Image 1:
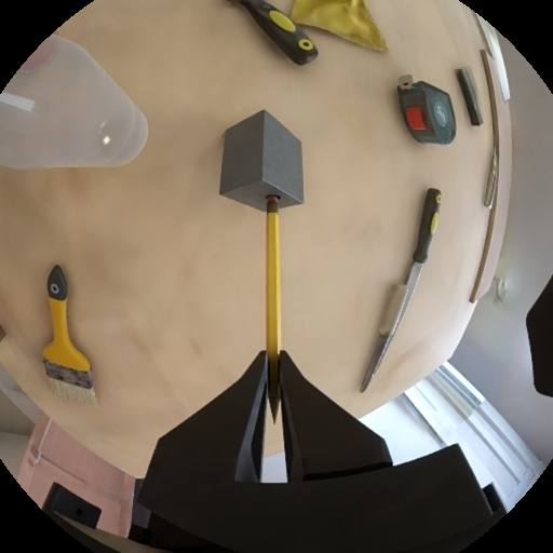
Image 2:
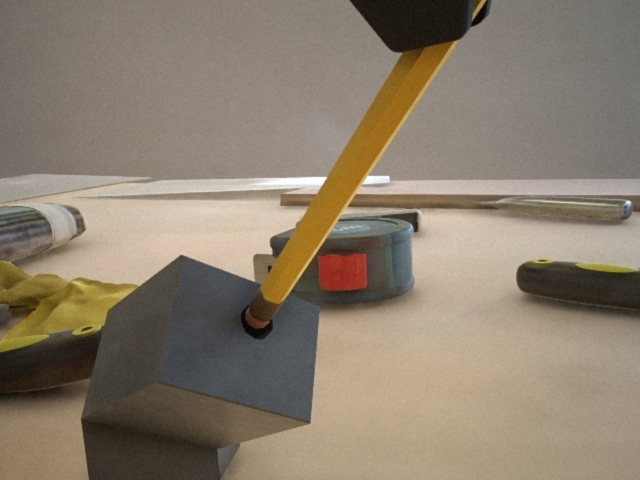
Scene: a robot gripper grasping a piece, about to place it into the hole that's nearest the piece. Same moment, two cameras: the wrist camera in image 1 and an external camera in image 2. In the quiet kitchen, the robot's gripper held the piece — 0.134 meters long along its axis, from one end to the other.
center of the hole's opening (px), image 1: [272, 197]
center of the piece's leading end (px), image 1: [272, 198]
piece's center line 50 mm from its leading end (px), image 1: [272, 268]
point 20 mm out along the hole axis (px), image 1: [272, 226]
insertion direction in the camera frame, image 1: [0.00, -1.00, 0.04]
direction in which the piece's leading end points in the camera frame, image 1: [-0.01, -0.94, 0.34]
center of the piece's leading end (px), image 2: [256, 318]
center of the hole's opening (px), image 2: [257, 321]
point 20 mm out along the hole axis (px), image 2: [297, 300]
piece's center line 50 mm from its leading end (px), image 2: [326, 208]
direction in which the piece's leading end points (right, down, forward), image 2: [-0.39, 0.59, 0.71]
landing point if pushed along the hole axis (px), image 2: [254, 319]
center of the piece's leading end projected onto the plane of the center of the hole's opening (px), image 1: [272, 197]

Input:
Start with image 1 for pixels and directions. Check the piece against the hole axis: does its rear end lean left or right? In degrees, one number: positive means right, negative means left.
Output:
1

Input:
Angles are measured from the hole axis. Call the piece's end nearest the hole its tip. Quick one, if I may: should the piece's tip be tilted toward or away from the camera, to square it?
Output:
Toward

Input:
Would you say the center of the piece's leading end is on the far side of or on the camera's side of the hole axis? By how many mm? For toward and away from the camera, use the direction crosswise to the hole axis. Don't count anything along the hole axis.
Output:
camera's side, 0.9 mm

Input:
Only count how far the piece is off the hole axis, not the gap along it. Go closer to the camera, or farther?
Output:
Farther.

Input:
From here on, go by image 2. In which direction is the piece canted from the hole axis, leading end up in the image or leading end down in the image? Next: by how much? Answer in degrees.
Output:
down, 17°

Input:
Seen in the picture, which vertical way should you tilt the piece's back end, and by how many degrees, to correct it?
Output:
Down, 17°
